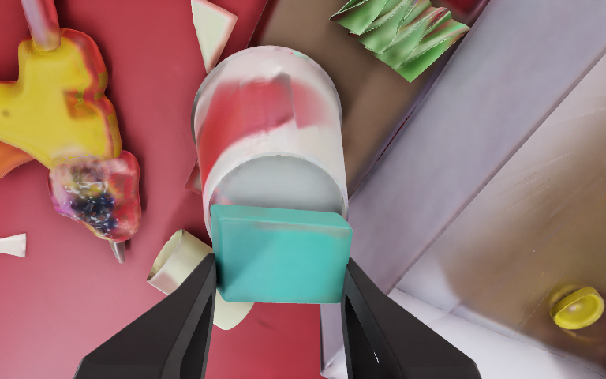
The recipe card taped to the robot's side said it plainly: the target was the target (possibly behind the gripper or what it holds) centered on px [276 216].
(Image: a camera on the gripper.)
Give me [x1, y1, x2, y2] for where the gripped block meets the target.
[90, 69, 400, 379]
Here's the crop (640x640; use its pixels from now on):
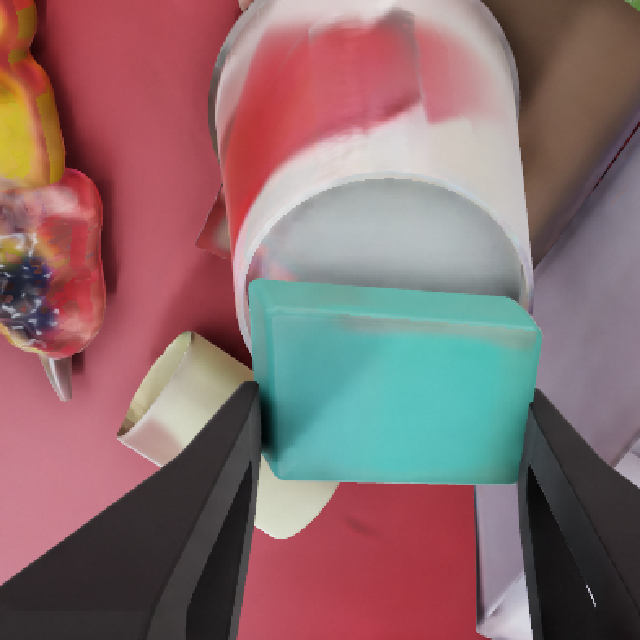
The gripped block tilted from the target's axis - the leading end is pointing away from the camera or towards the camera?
Towards
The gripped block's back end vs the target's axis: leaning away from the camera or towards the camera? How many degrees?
3° away
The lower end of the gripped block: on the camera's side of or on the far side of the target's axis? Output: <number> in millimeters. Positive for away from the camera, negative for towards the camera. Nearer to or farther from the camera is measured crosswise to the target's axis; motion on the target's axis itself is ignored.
12
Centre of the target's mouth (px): (384, 305)
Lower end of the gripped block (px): (383, 371)
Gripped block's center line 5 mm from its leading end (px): (383, 390)
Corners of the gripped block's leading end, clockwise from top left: (248, 277), (523, 283), (501, 454), (257, 452)
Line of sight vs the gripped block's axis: 40°
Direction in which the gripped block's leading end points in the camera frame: [-0.05, -0.55, 0.83]
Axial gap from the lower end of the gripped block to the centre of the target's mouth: 4 mm
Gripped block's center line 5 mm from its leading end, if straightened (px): (383, 389)
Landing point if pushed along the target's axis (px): (383, 358)
